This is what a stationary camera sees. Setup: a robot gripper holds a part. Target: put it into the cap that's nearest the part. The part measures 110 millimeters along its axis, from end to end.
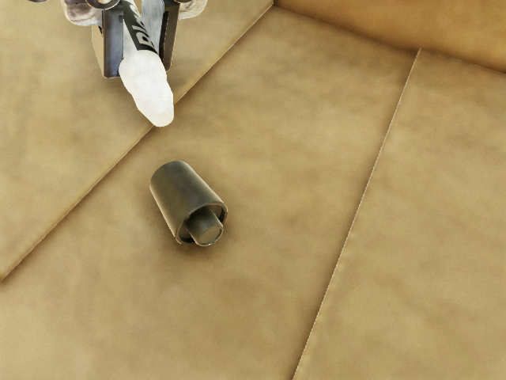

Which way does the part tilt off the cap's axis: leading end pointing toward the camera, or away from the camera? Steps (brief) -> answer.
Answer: Leading end at (163, 119)
50 mm back along its center line: (124, 32)
If it were straight, that would be at (110, 50)
The difference has a component of 8.4 px toward the camera
At about 2.05 px/mm, that's 8.4 / 2.05 = 4.1 mm
Its rear end leans asin(4.1 / 50) = 5° that way, so its leading end points away from the camera
Final answer: Away
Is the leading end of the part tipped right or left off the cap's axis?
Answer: Left
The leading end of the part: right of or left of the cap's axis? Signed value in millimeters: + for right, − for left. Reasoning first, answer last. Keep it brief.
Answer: Leading end at (163, 119), cap at (169, 178)
Gap along the axis ≈ 26.1 mm
Pushed straight in, it lands at (197, 163)
Its miss has a component of 30.7 px right
Scale that way ≈ 2.94 px/mm
Offset = 30.7 / 2.94 = 10.4 mm
Final answer: 10.4
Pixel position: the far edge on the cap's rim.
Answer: (177, 188)
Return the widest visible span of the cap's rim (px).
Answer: 43
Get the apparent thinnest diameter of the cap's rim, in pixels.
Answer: 27
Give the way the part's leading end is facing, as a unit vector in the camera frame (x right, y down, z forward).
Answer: [0.41, 0.79, -0.45]
